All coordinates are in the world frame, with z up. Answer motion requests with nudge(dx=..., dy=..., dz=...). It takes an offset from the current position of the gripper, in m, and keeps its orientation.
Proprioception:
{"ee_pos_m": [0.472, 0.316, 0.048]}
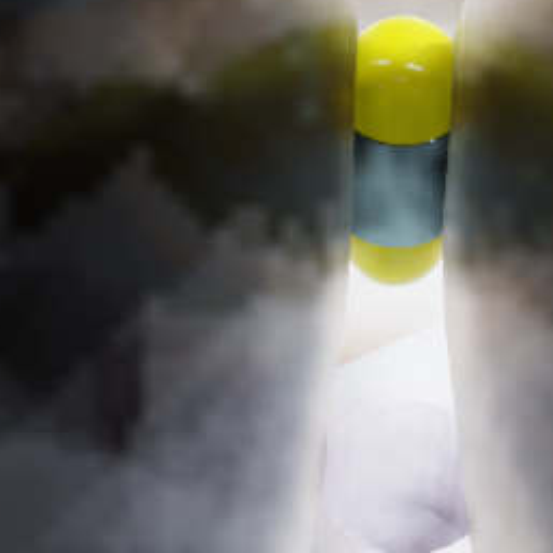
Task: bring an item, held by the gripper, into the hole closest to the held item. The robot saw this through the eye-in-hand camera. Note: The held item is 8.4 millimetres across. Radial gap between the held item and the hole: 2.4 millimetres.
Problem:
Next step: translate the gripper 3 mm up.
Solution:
nudge(dx=0.000, dy=0.000, dz=0.003)
